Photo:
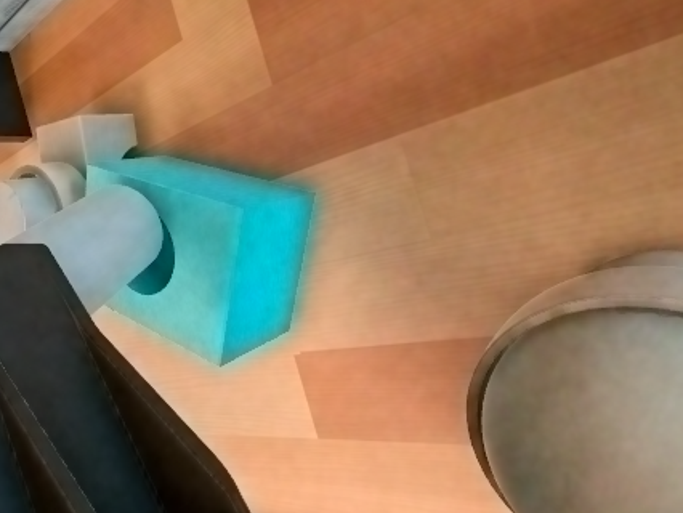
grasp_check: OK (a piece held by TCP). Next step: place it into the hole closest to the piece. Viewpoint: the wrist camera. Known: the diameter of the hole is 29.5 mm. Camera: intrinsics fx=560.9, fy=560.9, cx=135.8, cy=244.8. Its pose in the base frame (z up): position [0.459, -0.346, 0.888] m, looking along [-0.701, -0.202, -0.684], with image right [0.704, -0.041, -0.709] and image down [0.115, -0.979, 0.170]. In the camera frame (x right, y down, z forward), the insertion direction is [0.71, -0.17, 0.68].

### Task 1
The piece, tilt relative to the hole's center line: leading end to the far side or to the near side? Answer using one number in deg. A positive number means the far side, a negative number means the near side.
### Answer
12

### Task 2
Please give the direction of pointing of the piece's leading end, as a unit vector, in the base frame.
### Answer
[-0.26, 0.19, -0.95]

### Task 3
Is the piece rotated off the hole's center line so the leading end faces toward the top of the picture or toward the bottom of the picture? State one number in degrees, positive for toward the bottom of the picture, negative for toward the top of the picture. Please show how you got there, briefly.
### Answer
Leading end at (122, 227)
20 mm back along its center line: (88, 252)
If it were straight, that would be at (73, 237)
The difference has a component of 17.5 px toward the bottom of the picture
At about 3.43 px/mm, that's 17.5 / 3.43 = 5.1 mm
Its back end leans asin(5.1 / 20) = 15° that way, so its leading end points toward the top of the picture
Answer: -15

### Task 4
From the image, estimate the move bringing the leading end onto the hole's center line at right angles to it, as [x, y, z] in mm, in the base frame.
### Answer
[2.4, -8.1, 0.0]

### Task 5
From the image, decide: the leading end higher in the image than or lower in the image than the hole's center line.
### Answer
Higher

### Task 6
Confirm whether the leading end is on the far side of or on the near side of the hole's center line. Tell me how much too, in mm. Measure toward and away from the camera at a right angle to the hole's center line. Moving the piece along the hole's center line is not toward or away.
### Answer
0.2 mm to the far side

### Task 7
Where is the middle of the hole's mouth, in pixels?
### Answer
(140, 250)

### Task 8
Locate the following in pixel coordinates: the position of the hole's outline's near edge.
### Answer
(173, 244)

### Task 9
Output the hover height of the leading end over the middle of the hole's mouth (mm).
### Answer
5.1

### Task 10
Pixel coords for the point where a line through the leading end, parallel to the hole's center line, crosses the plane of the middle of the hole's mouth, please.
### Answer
(134, 225)

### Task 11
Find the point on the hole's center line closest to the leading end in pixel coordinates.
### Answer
(129, 253)
